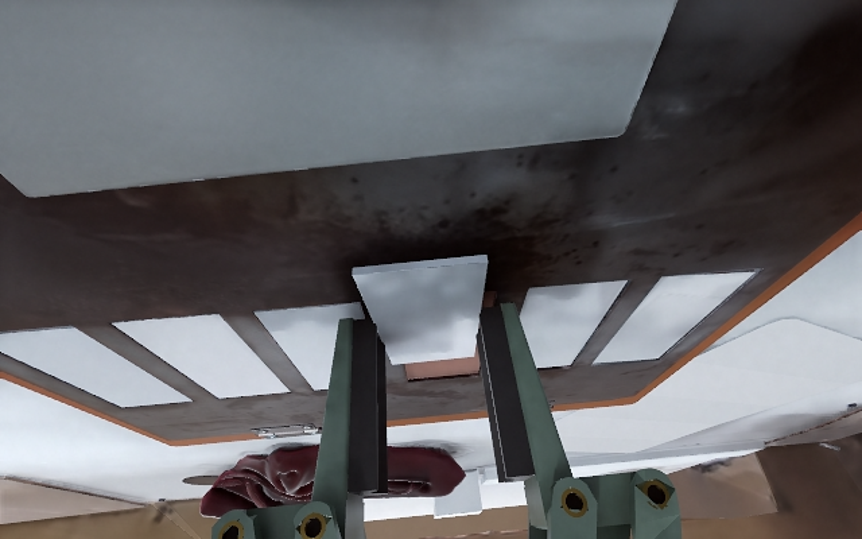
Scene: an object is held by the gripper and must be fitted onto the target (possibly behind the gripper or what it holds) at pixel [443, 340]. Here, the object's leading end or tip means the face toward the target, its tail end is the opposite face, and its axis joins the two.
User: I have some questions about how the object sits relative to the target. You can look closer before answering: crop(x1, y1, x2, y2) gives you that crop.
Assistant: crop(170, 59, 650, 539)
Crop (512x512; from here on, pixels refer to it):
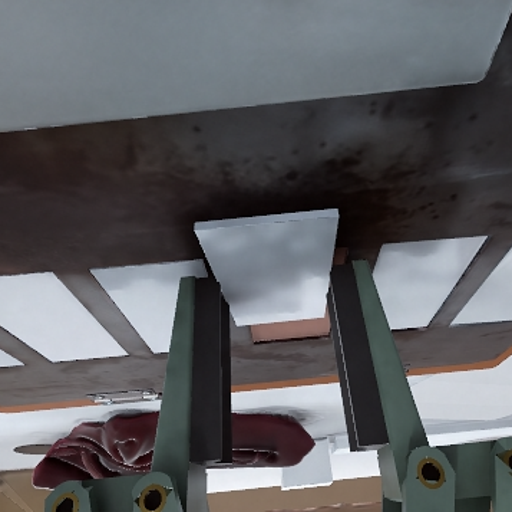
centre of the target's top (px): x=291, y=300
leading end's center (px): x=274, y=278
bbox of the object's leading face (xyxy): [194, 208, 337, 320]
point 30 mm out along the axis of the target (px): x=300, y=379
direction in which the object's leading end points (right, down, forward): [-0.09, -0.85, 0.52]
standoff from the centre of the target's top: 6 mm
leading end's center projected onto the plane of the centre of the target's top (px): x=273, y=262
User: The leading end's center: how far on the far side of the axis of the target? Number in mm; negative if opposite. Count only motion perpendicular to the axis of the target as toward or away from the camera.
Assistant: -29
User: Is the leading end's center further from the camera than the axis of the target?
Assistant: no
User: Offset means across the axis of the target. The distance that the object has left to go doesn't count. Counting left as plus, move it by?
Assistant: -5 mm
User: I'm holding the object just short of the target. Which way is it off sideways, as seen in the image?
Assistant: Left.
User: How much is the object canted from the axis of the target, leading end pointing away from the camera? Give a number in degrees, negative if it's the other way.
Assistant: -5
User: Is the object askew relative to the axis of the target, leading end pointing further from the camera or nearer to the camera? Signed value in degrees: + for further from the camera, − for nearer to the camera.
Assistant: -5
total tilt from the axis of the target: 5°
